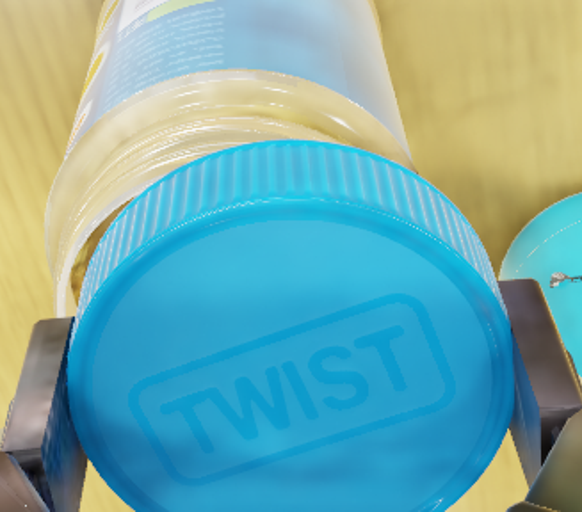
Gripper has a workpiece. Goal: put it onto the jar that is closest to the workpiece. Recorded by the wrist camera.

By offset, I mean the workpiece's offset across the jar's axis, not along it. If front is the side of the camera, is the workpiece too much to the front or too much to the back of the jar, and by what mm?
Too much to the front, 0.7 mm.

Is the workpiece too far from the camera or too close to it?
Too close to the camera, by 0.7 mm.

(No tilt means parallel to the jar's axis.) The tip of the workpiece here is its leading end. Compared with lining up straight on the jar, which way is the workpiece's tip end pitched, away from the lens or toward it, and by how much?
Away from the lens, 4°

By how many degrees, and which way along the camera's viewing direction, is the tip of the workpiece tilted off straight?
4° away from the camera

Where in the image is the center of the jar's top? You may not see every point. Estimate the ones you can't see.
(236, 320)

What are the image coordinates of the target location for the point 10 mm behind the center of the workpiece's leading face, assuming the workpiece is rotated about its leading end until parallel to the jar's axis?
(288, 367)

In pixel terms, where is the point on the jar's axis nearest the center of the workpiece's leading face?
(236, 334)

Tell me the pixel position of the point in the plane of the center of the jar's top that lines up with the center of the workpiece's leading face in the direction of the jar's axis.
(285, 316)

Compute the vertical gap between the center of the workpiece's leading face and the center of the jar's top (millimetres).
4.1

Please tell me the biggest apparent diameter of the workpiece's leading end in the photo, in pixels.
419

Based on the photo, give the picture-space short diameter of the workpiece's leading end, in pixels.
349

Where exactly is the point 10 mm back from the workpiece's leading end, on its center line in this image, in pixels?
(288, 364)

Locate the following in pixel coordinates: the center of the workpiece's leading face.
(286, 330)

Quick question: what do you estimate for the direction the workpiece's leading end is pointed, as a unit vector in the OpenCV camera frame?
[0.03, -0.50, 0.87]
